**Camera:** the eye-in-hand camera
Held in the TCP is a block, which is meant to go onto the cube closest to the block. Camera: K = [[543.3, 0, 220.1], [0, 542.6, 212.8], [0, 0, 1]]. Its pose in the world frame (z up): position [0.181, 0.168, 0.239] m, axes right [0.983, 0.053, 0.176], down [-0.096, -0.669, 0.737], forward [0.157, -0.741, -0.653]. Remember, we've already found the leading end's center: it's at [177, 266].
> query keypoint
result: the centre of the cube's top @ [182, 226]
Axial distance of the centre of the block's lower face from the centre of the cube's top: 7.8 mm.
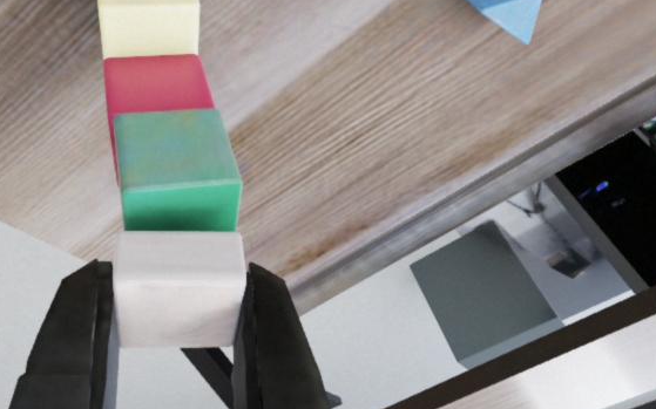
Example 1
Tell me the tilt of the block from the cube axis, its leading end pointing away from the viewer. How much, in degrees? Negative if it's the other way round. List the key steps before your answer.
Leading end at [177, 266]
10 mm back along its center line: [177, 300]
If it were straight, that would be at [182, 299]
The difference has a component of 0.2 px toward the viewer
At about 2.25 px/mm, that's 0.2 / 2.25 = 0.1 mm
Its rear end leans asin(0.1 / 10) = 1° that way, so its leading end points away from the viewer
So: 1

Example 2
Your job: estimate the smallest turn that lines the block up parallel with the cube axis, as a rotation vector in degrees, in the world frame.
[0, 6, 0]

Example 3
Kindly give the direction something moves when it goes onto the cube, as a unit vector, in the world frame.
[0.00, 0.00, -1.00]

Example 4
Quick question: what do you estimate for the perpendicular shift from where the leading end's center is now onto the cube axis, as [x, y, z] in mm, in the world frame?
[2.4, 6.2, 0.0]

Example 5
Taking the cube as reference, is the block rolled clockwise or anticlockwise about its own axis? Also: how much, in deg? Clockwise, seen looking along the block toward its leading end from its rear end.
Clockwise, 1°

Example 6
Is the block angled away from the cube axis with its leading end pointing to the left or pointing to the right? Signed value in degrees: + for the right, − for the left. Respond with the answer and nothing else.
6

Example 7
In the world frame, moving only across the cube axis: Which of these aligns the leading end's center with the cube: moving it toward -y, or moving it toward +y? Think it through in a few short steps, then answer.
Move to the right ≈ 3.0 mm, along [1.00, 0.10, 0.00]
Move away from the viewer ≈ -6.0 mm, along [0.10, -1.00, 0.00]
y: 3.0 × 0.1 + -6.0 × -1.0 = 6.3 mm
So: +y

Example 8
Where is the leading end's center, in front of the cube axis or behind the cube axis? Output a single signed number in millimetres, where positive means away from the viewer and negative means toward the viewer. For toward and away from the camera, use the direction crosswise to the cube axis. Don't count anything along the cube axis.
6.0

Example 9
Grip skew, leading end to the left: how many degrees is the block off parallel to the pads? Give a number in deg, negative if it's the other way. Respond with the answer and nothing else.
0
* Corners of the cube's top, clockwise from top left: [119, 190], [244, 180], [233, 256], [127, 267]
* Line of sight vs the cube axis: 50°
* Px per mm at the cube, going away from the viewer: 2.5
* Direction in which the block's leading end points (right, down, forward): [-0.06, -0.74, 0.66]
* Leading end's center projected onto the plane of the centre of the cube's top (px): [173, 242]
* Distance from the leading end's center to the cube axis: 6.7 mm
